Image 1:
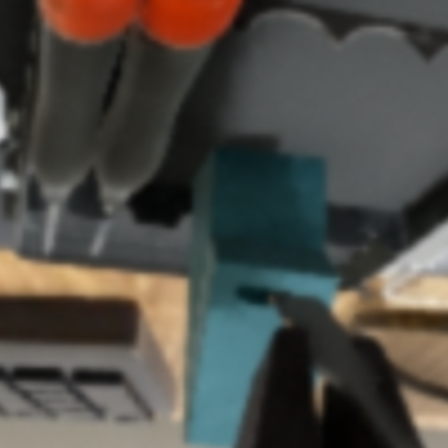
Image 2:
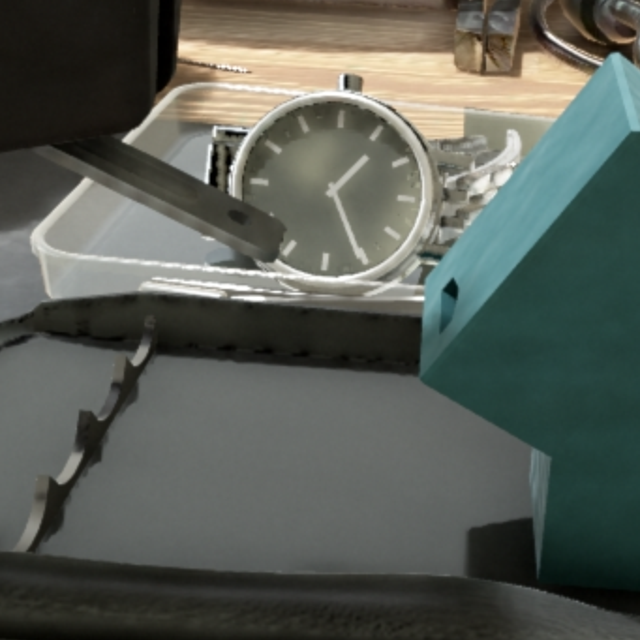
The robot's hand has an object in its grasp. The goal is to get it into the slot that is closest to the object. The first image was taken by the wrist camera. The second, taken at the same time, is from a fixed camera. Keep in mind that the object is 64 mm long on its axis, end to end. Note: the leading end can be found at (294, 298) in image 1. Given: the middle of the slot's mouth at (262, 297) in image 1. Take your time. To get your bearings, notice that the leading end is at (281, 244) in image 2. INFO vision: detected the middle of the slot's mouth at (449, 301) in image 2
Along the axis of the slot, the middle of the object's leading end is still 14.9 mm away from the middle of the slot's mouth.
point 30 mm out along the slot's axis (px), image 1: (285, 375)
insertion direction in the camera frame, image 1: [-0.18, -0.29, 0.94]
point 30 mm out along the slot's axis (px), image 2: (148, 113)
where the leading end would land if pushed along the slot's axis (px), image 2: (418, 327)
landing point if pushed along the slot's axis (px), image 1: (282, 266)
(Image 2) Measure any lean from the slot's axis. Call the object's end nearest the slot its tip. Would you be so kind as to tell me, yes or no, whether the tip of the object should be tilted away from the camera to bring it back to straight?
Yes
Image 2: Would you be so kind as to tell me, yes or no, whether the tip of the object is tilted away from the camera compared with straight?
No
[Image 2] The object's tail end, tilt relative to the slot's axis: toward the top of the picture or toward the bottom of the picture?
down
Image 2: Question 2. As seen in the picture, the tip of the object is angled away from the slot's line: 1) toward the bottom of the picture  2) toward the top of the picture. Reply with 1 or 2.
2
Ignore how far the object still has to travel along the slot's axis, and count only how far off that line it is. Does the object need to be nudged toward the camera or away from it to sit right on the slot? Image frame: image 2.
Toward it
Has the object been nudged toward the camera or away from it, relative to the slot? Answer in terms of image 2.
Away from it
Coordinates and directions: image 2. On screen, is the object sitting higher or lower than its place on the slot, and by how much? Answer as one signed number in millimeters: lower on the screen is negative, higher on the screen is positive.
-3.6 mm
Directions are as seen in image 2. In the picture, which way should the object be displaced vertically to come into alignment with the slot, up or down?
Up
